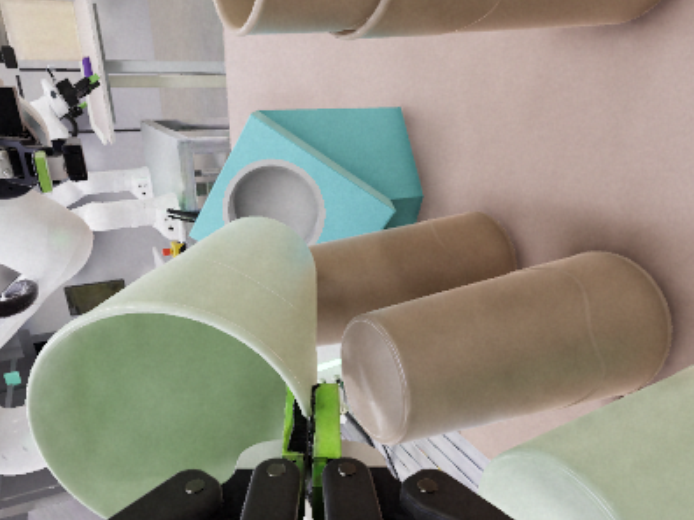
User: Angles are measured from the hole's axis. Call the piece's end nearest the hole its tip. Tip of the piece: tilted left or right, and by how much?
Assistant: Right by 3°
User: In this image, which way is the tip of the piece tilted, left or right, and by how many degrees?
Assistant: Right, 3 degrees
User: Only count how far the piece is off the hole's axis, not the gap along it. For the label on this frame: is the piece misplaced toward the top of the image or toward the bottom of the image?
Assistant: Bottom
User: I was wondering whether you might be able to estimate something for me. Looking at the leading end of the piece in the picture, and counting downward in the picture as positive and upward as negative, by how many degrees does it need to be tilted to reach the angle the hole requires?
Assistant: -2°
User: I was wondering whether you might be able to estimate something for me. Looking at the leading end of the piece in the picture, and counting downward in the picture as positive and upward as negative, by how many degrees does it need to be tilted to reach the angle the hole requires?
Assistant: -2°
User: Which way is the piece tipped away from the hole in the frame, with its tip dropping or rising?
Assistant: dropping
